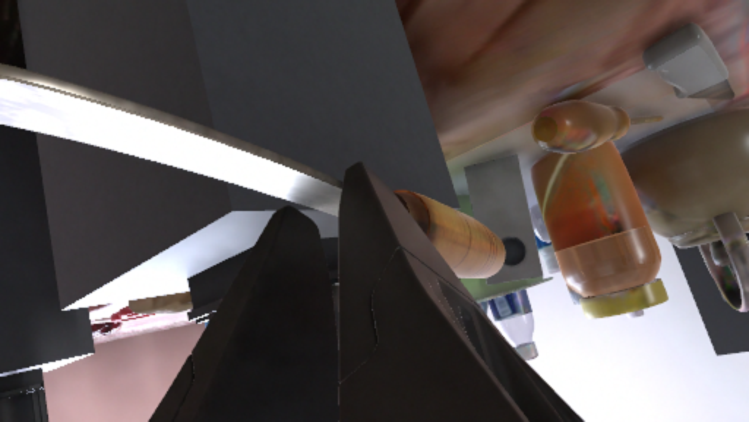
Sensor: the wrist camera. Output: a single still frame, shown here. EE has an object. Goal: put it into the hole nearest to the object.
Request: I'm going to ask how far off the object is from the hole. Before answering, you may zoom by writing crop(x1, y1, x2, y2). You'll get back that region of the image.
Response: crop(410, 210, 580, 380)
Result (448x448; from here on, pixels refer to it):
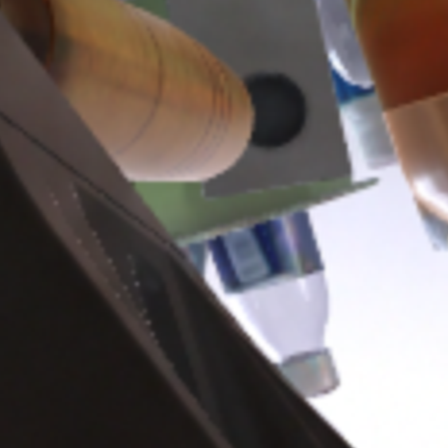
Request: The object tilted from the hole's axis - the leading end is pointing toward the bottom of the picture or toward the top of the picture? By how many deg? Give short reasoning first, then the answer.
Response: Leading end at (189, 117)
50 mm back along its center line: (81, 78)
If it were straight, that would be at (145, 107)
The difference has a component of 29.7 px toward the top of the picture
At about 7.8 px/mm, that's 29.7 / 7.8 = 3.8 mm
Its tail end leans asin(3.8 / 50) = 4° that way, so its leading end points toward the bottom of the picture
=> 4° down
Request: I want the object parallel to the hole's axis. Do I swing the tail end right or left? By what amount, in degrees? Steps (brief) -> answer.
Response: Leading end at (189, 117)
50 mm back along its center line: (81, 78)
If it were straight, that would be at (145, 107)
The difference has a component of 65.3 px left
At about 7.78 px/mm, that's 65.3 / 7.78 = 8.4 mm
Its tail end leans asin(8.4 / 50) = 10° that way, so its leading end points right
=> 10° right
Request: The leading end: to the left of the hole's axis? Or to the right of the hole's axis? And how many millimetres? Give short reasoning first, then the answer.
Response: Leading end at (189, 117), hole at (266, 109)
Gap along the axis ≈ 198.5 mm
Pushed straight in, it lands at (259, 133)
Its miss has a component of 7.4 px left
Scale that way ≈ 3.36 px/mm
Offset = 7.4 / 3.36 = 2.2 mm
=> 2.2 mm left
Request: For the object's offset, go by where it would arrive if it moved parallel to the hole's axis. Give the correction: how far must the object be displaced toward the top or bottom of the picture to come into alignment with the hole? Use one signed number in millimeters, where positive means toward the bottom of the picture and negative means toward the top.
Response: -7.3 mm
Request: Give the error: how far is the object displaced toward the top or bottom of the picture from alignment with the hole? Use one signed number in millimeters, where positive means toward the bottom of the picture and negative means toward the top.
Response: +7.3 mm
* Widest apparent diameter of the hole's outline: 81 px
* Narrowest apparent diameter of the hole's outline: 78 px
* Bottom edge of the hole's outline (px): (267, 148)
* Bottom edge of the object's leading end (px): (189, 182)
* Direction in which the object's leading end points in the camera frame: [0.47, 0.18, 0.87]
